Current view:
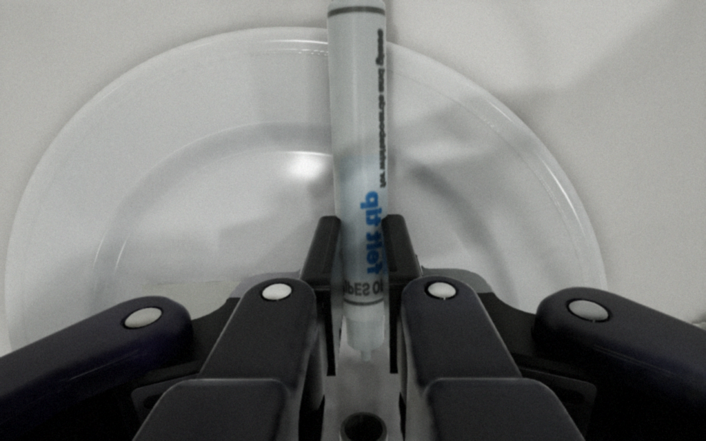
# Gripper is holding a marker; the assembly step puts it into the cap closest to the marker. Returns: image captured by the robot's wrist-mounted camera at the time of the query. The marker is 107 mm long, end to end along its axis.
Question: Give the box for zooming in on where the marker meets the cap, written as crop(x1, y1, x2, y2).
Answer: crop(220, 171, 490, 441)
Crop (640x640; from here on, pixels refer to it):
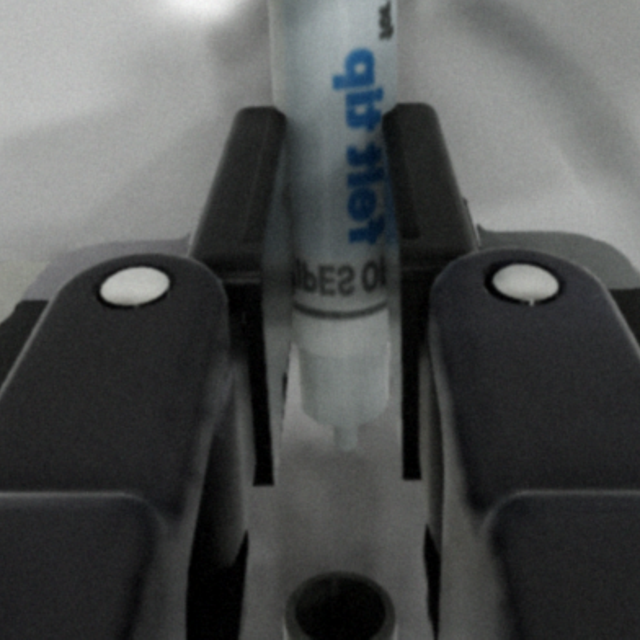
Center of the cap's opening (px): (340, 610)
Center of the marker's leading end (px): (345, 448)
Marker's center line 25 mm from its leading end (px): (340, 278)
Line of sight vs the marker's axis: 51°
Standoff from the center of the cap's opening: 22 mm
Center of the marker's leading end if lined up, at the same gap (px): (339, 464)
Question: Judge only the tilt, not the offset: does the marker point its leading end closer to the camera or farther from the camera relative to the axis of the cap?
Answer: Farther
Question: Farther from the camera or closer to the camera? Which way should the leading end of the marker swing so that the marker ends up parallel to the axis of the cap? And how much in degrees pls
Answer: 7° closer
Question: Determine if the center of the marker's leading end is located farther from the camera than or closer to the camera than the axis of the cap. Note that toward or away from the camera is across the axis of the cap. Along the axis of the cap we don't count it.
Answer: Farther
